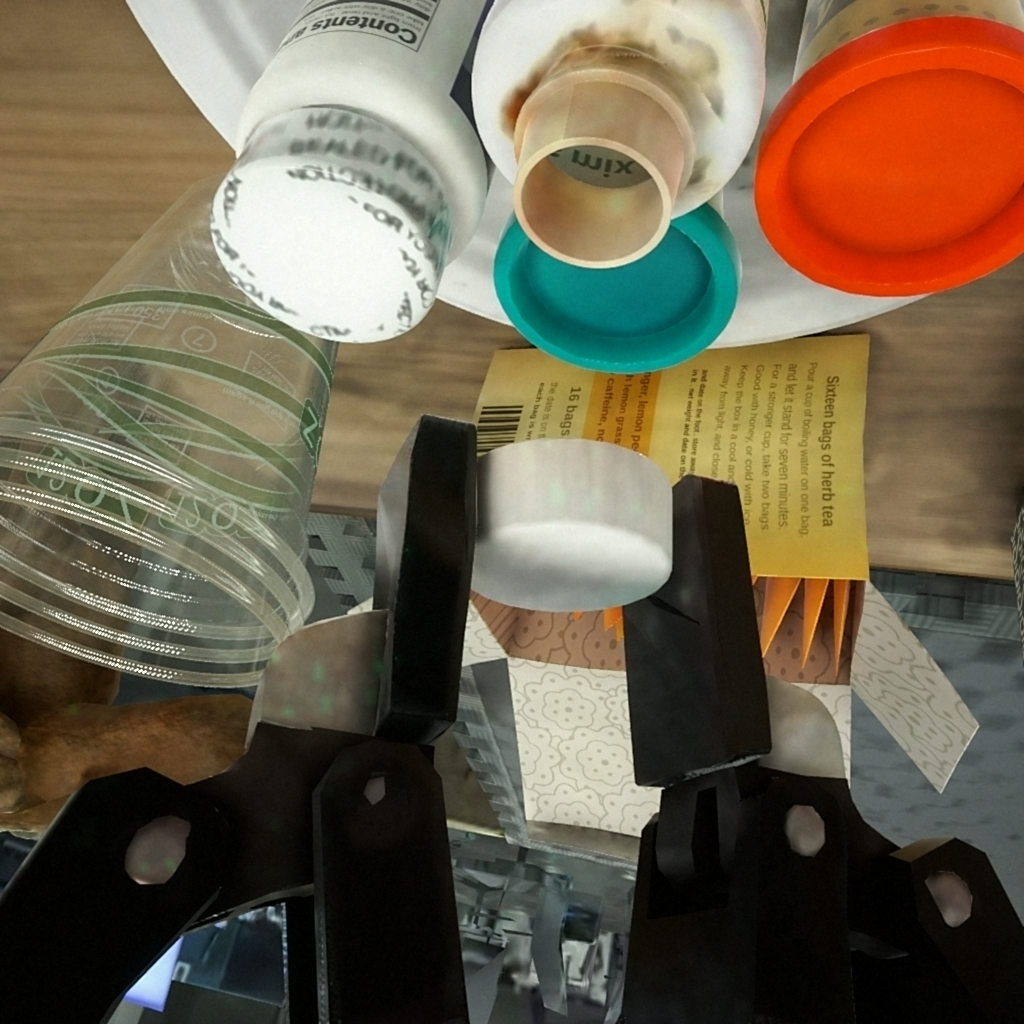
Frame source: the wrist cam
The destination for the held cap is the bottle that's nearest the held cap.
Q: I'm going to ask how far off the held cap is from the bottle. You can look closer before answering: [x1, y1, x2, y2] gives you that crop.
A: [350, 150, 970, 770]
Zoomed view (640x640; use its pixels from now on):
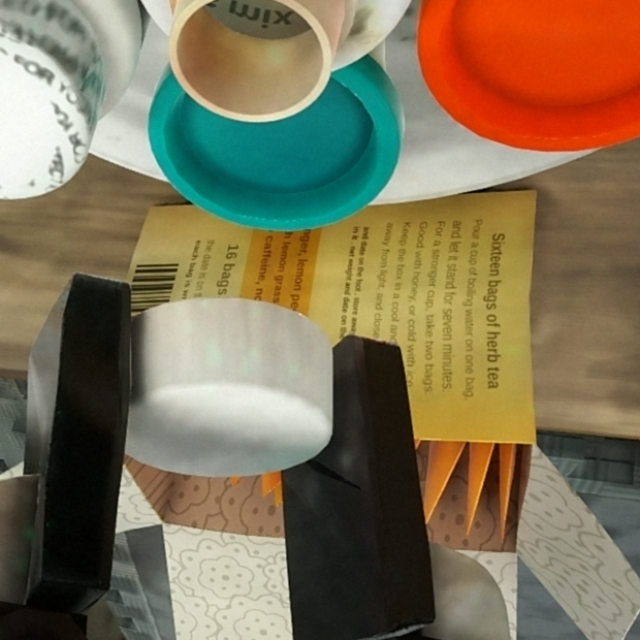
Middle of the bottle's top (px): (248, 60)
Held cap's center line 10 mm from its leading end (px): (218, 427)
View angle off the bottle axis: 40°
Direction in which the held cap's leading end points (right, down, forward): [0.04, -0.89, 0.46]
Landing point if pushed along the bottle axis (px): (262, 147)
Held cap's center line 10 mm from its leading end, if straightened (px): (205, 423)
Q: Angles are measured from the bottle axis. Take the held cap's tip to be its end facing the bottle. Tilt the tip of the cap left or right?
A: Right
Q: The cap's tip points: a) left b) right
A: a
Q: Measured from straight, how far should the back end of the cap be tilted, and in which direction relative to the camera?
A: 4°, toward the camera
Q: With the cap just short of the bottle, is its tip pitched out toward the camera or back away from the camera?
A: Out toward the camera
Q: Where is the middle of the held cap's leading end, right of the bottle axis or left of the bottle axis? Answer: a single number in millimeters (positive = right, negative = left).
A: 4
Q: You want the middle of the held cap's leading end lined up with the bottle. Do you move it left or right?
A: Left
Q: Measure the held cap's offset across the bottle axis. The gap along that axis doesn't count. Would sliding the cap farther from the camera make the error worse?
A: Yes
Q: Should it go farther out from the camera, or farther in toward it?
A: Farther in toward the camera, 14 mm.
